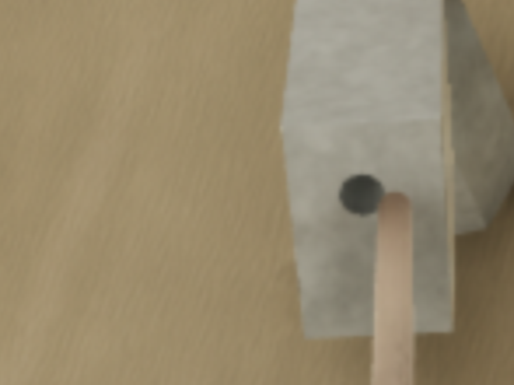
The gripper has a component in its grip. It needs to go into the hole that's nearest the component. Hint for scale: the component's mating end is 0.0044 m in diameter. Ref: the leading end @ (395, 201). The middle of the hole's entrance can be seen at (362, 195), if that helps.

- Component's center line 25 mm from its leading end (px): (393, 342)
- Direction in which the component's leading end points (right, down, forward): [0.02, -0.74, 0.67]
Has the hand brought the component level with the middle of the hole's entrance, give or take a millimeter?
Yes
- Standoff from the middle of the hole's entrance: 0.5 mm
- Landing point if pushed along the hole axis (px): (395, 199)
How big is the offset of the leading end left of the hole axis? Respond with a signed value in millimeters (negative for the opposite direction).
-3.9
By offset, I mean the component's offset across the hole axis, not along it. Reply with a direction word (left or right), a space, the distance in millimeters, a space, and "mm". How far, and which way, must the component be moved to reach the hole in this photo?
left 3.9 mm
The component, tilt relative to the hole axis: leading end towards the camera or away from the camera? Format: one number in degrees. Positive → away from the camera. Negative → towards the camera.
-7.8
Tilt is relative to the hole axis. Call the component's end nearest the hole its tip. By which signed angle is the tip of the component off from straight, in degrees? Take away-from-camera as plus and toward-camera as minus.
-7.8°
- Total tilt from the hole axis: 7.8°
